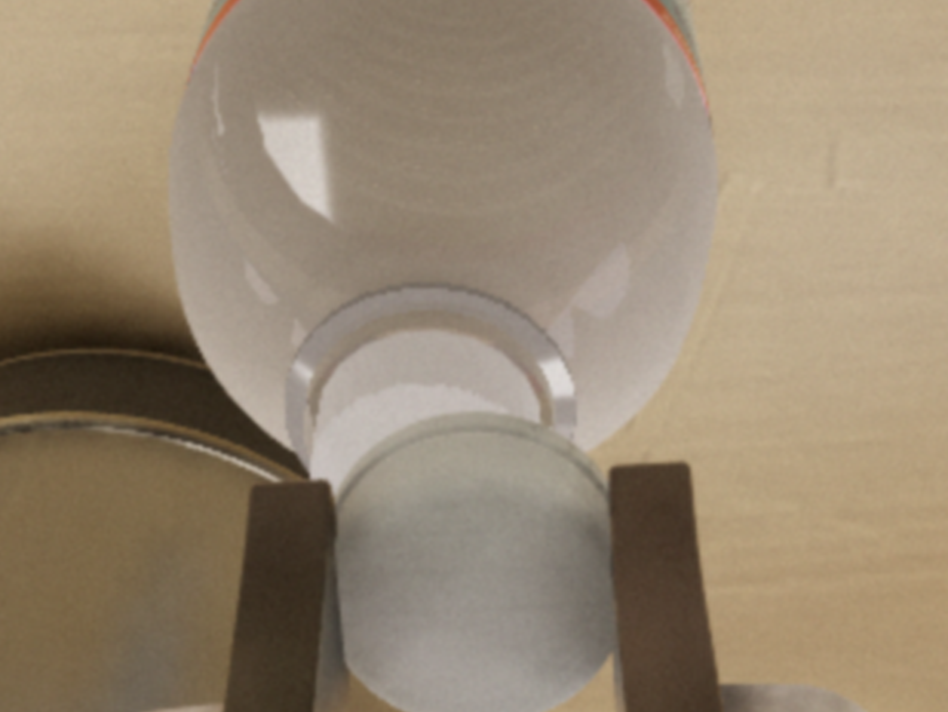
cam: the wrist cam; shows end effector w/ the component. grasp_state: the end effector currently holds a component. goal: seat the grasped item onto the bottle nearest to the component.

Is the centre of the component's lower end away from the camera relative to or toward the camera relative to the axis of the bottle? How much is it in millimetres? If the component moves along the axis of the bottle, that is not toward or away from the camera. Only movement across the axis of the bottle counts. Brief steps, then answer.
Leading end at (475, 544), bottle at (425, 480)
Gap along the axis ≈ 5.8 mm
Pushed straight on, it lands at (476, 506)
Its miss has a component of 23.2 px away from the camera
Scale that way ≈ 8.24 px/mm
Offset = 23.2 / 8.24 = 2.8 mm
Answer: 2.8 mm away
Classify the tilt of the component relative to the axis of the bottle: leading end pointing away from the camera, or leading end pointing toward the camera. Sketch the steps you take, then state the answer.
Leading end at (475, 544)
10 mm back along its center line: (474, 601)
If it were straight, that would be at (473, 615)
The difference has a component of 13.3 px toward the camera
At about 8.35 px/mm, that's 13.3 / 8.35 = 1.6 mm
Its back end leans asin(1.6 / 10) = 9° that way, so its leading end points away from the camera
Answer: Away
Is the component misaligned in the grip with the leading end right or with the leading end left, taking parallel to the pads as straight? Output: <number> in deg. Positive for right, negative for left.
0
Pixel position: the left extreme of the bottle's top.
(308, 475)
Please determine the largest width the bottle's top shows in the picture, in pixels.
231
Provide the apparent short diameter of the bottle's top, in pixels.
183
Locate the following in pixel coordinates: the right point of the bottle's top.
(543, 485)
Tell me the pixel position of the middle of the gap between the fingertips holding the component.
(474, 564)
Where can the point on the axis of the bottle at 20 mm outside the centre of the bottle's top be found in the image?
(417, 621)
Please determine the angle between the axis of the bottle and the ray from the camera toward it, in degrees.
38
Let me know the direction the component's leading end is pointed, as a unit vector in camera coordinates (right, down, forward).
[0.02, -0.54, 0.84]
